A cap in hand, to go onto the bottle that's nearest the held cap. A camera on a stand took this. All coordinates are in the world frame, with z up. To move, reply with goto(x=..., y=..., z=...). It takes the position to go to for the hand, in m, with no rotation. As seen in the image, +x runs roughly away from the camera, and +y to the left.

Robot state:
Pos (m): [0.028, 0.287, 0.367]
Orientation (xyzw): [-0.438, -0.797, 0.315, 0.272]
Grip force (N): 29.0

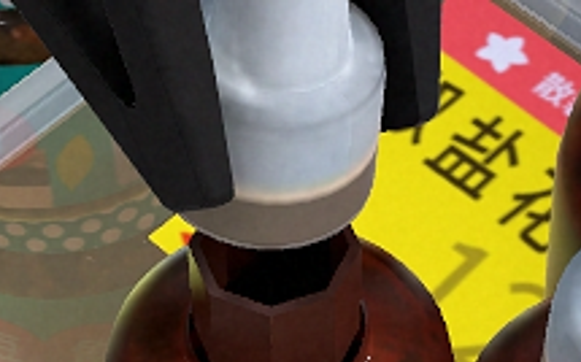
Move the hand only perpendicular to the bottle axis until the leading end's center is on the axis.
goto(x=0.025, y=0.286, z=0.367)
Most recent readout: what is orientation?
[-0.438, -0.797, 0.315, 0.272]
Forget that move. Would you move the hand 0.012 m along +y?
goto(x=0.028, y=0.299, z=0.367)
